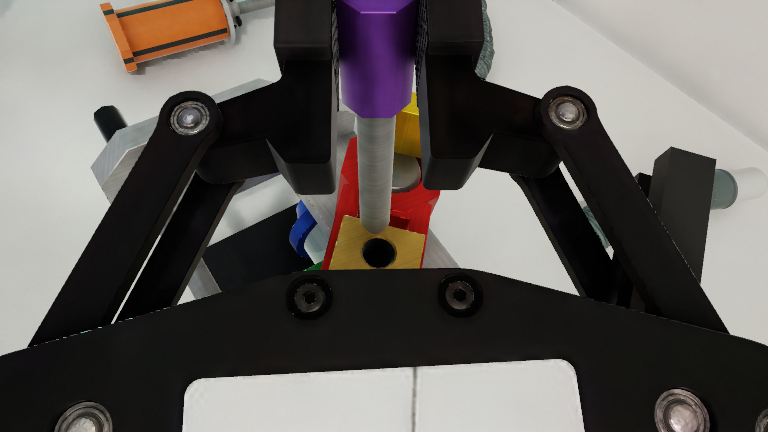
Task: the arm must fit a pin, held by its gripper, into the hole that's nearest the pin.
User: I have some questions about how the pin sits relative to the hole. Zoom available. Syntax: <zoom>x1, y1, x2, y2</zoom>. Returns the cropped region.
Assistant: <zoom>290, 140, 440, 290</zoom>
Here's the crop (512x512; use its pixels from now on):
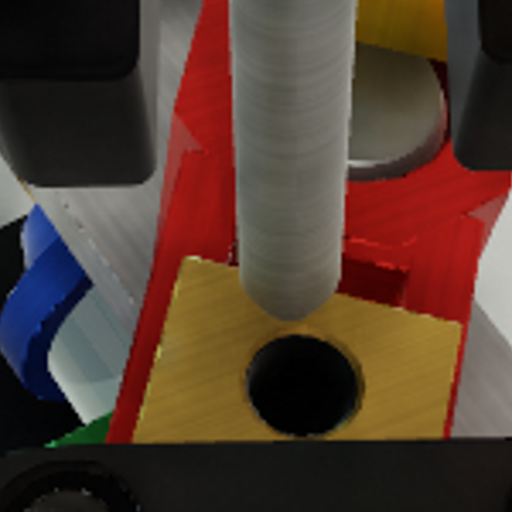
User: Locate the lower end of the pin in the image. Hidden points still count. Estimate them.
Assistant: (289, 295)
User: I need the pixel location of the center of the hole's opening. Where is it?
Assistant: (302, 383)
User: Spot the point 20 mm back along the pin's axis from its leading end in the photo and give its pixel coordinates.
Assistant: (290, 157)
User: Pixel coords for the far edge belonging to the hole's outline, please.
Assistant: (315, 337)
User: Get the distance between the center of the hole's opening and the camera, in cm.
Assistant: 14.8 cm
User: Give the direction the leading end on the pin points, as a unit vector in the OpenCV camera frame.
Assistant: [-0.02, 0.51, 0.86]
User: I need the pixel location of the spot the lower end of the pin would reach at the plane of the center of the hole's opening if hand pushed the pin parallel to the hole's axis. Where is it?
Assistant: (283, 316)
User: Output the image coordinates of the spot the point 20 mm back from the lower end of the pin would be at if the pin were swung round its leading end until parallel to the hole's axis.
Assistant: (326, 161)
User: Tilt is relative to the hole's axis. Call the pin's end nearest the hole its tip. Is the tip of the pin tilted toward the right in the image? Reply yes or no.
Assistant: yes
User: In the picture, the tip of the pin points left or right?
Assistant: right
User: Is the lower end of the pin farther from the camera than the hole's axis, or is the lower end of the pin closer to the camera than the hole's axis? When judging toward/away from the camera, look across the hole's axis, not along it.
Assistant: farther
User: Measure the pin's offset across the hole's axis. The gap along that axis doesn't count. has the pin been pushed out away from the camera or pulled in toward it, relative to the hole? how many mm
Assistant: pushed out away from the camera, 5.4 mm
